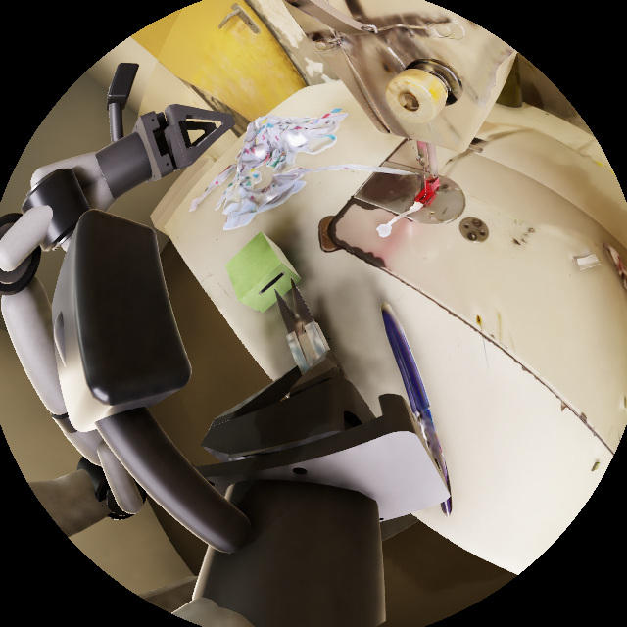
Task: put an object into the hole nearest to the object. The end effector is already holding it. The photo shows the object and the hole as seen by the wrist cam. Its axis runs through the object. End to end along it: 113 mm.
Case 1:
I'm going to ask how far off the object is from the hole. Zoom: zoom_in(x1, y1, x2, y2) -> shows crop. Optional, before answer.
zoom_in(230, 230, 390, 390)
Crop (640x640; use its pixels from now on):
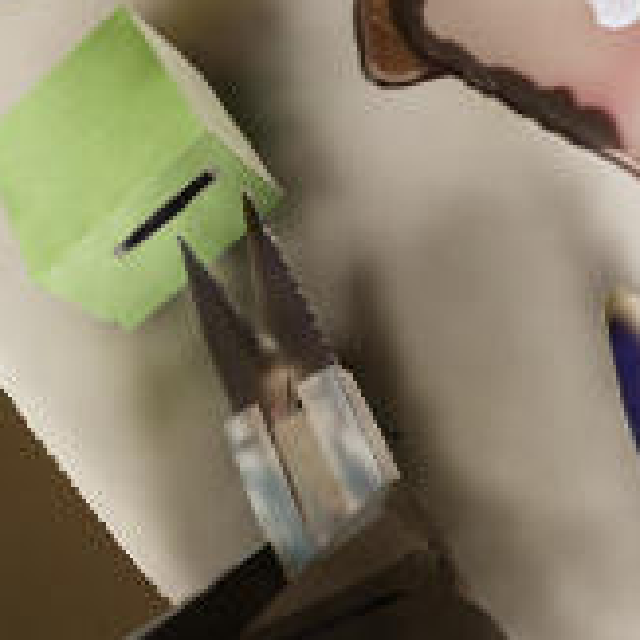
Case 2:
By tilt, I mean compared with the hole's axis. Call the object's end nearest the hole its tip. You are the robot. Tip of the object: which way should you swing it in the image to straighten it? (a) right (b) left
b
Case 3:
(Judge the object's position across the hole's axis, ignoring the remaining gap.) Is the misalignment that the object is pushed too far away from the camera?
No
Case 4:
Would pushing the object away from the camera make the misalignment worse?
No
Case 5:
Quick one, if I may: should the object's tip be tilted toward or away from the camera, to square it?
Away
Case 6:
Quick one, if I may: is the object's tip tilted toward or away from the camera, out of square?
Toward
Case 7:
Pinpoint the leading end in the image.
[210, 210]
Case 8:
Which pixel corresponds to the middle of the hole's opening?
[167, 212]
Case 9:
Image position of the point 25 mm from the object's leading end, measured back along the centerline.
[255, 319]
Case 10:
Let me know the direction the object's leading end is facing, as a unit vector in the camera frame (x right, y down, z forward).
[-0.39, -0.86, 0.32]
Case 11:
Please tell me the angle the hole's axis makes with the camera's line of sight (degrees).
49
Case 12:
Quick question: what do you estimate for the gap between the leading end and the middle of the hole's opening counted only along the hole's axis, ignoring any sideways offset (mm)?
7
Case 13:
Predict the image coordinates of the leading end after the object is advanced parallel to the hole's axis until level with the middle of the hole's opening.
[196, 187]
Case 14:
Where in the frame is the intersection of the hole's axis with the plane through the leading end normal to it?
[180, 235]
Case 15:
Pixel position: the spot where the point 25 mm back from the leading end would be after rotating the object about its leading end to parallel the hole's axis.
[265, 301]
